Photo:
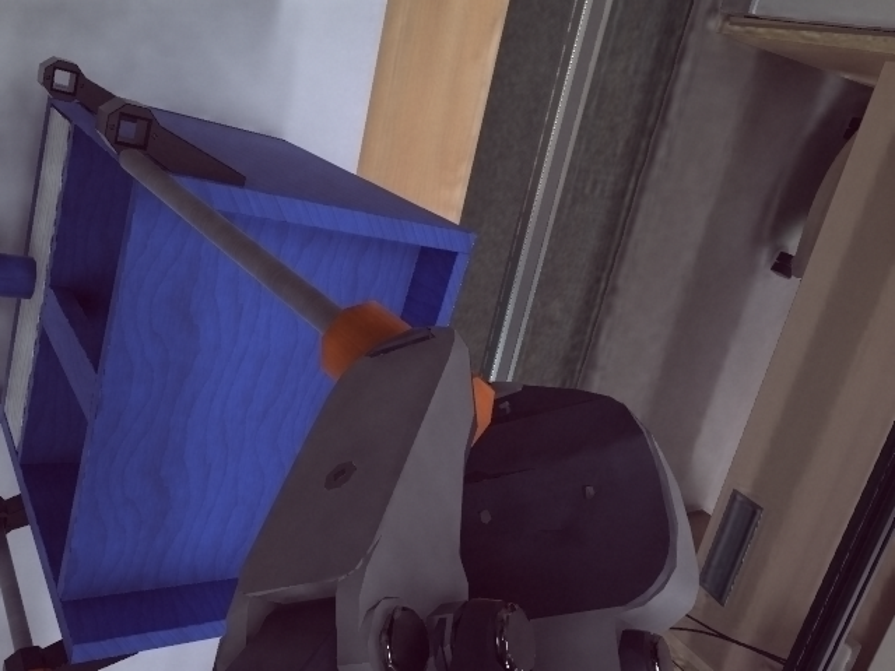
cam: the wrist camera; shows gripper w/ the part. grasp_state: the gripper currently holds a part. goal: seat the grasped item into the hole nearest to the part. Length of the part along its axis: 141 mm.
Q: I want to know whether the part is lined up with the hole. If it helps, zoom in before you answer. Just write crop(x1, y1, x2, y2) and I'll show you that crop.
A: crop(60, 80, 200, 220)
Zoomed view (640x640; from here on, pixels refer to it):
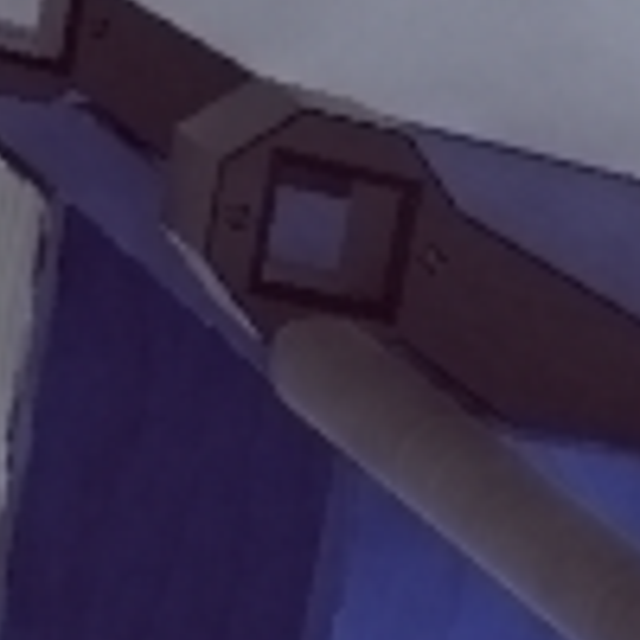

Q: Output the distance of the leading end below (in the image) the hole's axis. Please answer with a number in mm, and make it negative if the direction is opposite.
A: 5

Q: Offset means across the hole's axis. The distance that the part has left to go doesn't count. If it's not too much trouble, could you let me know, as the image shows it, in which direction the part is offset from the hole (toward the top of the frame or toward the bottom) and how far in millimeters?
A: Toward the bottom of the frame, 5 mm

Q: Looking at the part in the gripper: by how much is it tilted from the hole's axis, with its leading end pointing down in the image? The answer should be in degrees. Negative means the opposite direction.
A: -5

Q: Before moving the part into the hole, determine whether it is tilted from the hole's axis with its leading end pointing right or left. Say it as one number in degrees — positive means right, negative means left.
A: -5

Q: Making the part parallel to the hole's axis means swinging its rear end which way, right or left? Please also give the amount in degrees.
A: 5 deg left
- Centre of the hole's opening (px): (334, 238)
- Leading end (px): (298, 346)
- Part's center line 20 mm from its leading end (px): (429, 451)
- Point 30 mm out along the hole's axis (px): (481, 345)
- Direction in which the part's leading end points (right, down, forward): [-0.63, -0.44, 0.64]
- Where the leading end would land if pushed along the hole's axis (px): (288, 338)
